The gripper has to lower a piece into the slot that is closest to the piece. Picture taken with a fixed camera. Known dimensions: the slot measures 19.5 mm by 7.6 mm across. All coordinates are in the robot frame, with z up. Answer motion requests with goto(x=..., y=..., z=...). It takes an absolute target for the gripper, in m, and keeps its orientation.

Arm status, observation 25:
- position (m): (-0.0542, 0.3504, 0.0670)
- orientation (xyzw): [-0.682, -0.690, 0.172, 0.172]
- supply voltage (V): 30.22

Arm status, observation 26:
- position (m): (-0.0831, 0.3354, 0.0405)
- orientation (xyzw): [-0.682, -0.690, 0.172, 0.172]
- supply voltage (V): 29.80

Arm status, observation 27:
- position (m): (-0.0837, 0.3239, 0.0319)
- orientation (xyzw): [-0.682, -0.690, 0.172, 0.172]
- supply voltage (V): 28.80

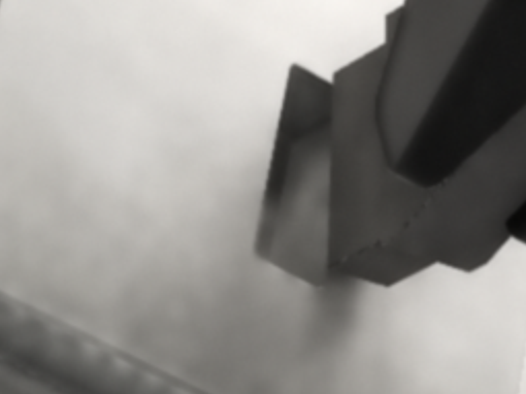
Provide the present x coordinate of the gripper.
-0.0837 m

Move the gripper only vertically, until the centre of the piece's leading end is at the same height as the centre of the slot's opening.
goto(x=-0.0837, y=0.3239, z=0.0291)

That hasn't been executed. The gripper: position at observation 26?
(-0.0831, 0.3354, 0.0405)
